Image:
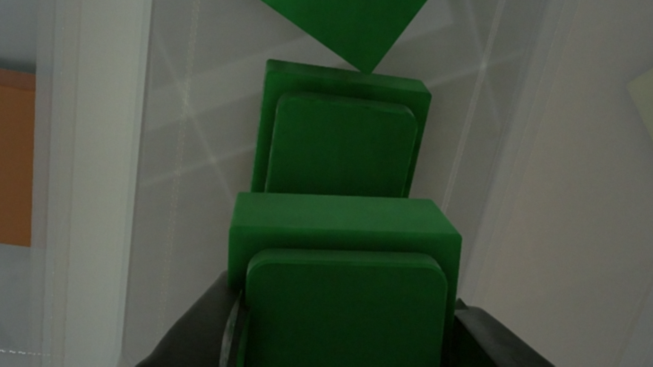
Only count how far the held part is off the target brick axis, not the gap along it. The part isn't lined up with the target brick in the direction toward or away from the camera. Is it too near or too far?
Too near
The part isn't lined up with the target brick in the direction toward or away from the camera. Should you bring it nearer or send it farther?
Farther
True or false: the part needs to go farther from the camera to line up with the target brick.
True
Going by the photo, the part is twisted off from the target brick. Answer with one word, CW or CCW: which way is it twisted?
CCW
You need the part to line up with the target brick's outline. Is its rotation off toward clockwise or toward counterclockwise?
It's off toward counterclockwise.
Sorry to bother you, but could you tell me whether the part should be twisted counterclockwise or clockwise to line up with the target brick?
Clockwise
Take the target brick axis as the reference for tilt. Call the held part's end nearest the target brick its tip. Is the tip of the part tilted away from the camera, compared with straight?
Yes
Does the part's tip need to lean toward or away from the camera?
It needs to lean toward the camera.
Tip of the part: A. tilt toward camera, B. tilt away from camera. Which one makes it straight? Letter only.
A
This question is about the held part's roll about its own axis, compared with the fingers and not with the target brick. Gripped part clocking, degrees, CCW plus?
+5.3°
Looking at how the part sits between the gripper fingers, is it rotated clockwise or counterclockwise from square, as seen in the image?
Counterclockwise
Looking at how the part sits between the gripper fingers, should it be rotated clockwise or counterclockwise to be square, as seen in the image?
Clockwise
